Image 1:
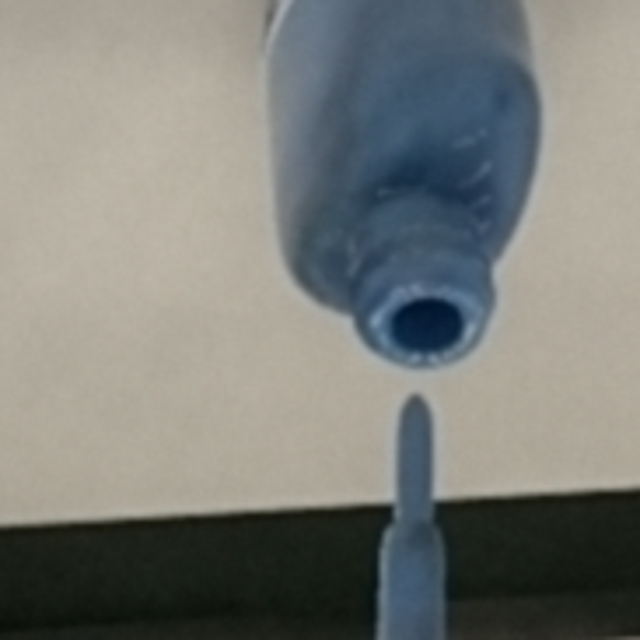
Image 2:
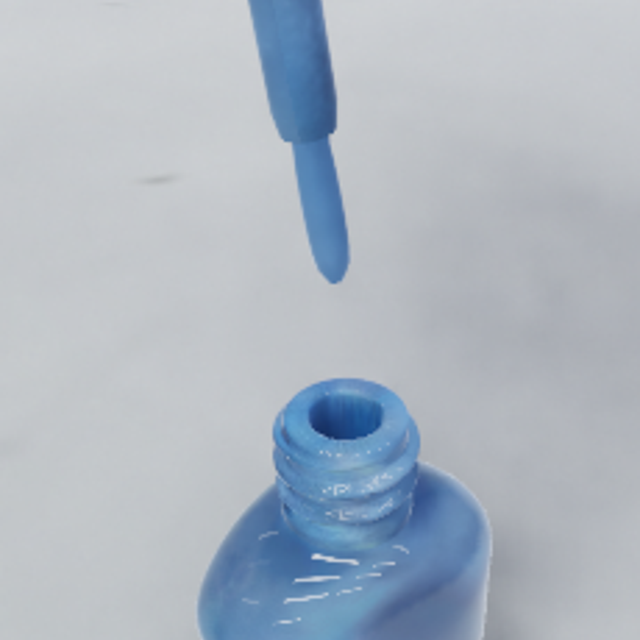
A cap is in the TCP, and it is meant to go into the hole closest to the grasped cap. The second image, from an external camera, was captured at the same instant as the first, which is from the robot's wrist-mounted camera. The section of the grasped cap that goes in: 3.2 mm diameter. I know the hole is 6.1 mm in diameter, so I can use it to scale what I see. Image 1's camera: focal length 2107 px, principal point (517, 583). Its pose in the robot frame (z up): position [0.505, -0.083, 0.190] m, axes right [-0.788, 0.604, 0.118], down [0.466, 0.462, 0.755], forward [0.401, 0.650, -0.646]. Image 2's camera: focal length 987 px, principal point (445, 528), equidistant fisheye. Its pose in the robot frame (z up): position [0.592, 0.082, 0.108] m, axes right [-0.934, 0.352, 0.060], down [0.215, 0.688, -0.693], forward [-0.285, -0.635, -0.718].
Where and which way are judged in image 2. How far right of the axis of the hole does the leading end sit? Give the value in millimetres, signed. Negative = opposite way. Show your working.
Leading end at (335, 278), hole at (345, 413)
Gap along the axis ≈ 11.4 mm
Pushed straight in, it lands at (336, 390)
Its miss has a component of 8.6 px left
Scale that way ≈ 11.74 px/mm
Offset = 8.6 / 11.74 = 0.7 mm
Answer: -0.7
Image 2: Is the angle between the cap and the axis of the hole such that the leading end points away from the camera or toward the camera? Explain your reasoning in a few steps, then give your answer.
If it were straight, the cap would be seen about 58° from end-on
It's seen about 54° from end-on
Its rear end leans 58 - 54 = 4° toward the camera, so its leading end points away from the camera
Answer: Away
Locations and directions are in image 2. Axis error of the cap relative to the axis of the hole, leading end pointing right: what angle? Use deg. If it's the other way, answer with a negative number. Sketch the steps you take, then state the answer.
Leading end at (335, 278)
20 mm back along its center line: (293, 48)
If it were straight, that would be at (336, 37)
The difference has a component of 42.3 px left
At about 14.68 px/mm, that's 42.3 / 14.68 = 2.9 mm
Its rear end leans asin(2.9 / 20) = 8° that way, so its leading end points right
Answer: 8
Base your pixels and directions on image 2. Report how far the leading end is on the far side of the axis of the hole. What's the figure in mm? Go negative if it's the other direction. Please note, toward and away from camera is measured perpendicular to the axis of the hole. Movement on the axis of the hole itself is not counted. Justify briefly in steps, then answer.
Image 2: leading end at (335, 278), hole at (345, 413)
Image 1: leading end at (415, 398), hole at (427, 326)
Let g be the gap along the axis, d the offset away from image 2's camera, and s the offset to the right in image 2
s ≈ -0.7 mm
In image 2 it looks 10.8 mm out along the axis: 0.77 g + 0.64 d = 10.8
In image 1 it looks 5.6 mm out along the axis: 0.68 g - 0.7 d - 0.23 s = 5.6
Solving: g = 11.3 mm, d = 3.2 mm
Answer: 3.2
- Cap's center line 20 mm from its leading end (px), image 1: (412, 604)
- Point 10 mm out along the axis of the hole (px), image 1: (438, 408)
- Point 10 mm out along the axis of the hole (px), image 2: (345, 314)
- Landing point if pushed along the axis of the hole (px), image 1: (404, 304)
